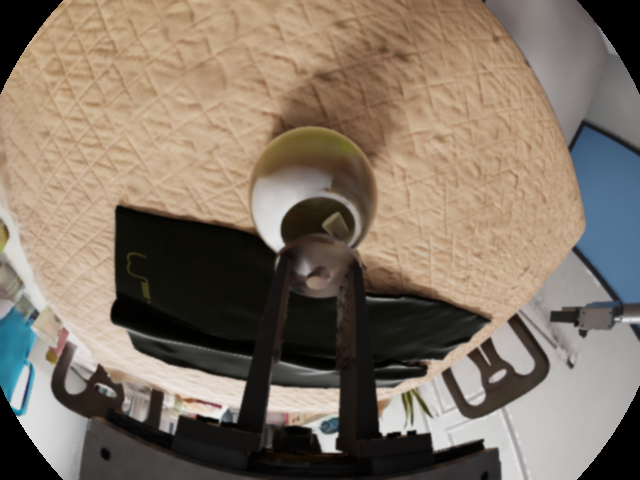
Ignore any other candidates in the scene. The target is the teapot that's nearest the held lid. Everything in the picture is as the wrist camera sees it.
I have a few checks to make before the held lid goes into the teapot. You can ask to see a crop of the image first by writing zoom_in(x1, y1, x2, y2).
zoom_in(220, 160, 390, 330)
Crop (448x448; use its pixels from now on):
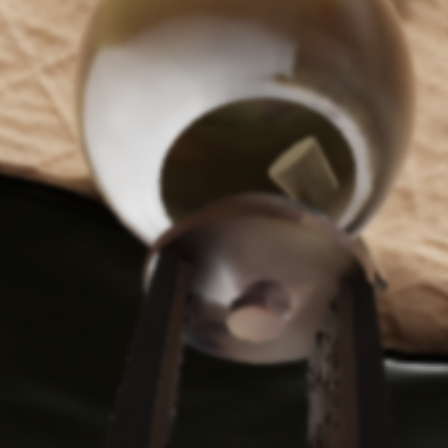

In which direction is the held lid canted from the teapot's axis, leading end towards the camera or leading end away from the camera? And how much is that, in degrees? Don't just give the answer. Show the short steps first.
Leading end at (260, 257)
10 mm back along its center line: (257, 294)
If it were straight, that would be at (264, 291)
The difference has a component of 2.5 px away from the camera
At about 3.6 px/mm, that's 2.5 / 3.6 = 0.7 mm
Its tail end leans asin(0.7 / 10) = 4° that way, so its leading end points towards the camera
Answer: towards, 4°

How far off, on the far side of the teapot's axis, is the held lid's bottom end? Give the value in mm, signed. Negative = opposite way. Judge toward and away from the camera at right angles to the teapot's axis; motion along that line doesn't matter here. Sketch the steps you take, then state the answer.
Leading end at (260, 257), teapot at (258, 186)
Gap along the axis ≈ 4.6 mm
Pushed straight in, it lands at (258, 243)
Its miss has a component of 56.2 px away from the camera
Scale that way ≈ 3.83 px/mm
Offset = 56.2 / 3.83 = 14.7 mm
Answer: 14.7

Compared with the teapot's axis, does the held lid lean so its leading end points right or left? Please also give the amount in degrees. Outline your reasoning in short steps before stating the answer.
Leading end at (260, 257)
10 mm back along its center line: (257, 294)
If it were straight, that would be at (264, 291)
The difference has a component of 7.4 px left
At about 5.11 px/mm, that's 7.4 / 5.11 = 1.4 mm
Its tail end leans asin(1.4 / 10) = 8° that way, so its leading end points right
Answer: right, 8°
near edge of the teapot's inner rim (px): (246, 98)
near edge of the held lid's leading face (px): (249, 193)
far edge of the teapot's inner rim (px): (269, 260)
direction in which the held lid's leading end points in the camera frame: [0.04, -0.67, 0.74]
